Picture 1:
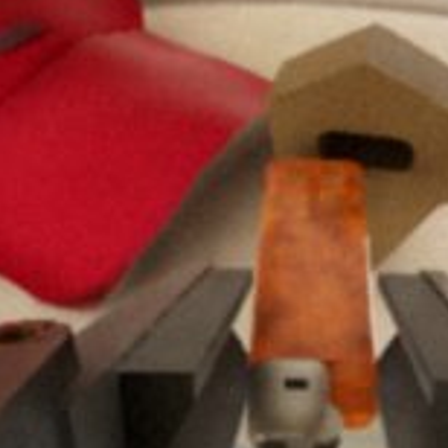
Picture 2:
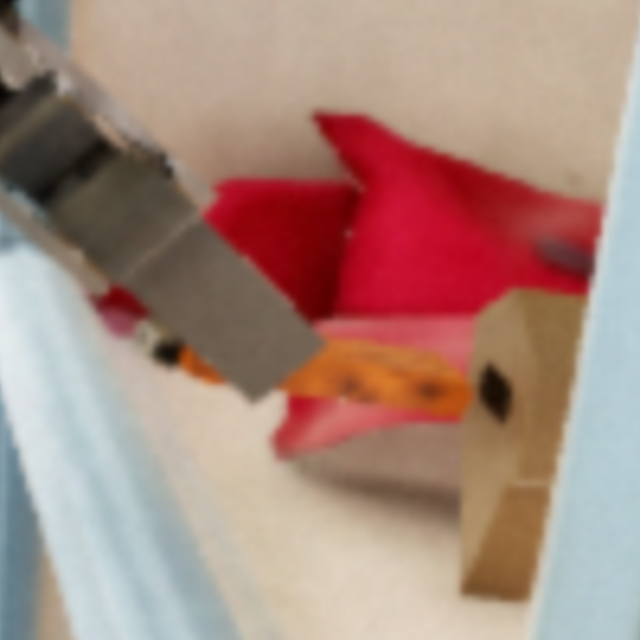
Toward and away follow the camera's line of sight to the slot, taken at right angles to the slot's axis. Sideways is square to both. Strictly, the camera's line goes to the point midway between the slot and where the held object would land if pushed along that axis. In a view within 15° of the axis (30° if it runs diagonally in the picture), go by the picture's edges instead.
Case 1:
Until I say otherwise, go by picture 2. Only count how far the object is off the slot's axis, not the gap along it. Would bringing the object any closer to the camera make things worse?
No
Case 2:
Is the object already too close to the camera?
No
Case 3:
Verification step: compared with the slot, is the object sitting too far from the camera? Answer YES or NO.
YES
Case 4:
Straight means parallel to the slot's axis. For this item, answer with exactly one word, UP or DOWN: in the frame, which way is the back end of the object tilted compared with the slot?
UP
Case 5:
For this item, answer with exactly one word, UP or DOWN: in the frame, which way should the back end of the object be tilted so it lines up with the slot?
DOWN
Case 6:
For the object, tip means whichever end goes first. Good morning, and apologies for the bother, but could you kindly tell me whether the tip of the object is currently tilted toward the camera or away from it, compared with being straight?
Away
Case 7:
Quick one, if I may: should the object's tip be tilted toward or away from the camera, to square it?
Toward
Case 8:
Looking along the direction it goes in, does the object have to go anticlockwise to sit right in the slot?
Yes
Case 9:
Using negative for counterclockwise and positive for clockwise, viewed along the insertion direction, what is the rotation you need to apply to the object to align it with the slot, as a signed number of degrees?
-5°
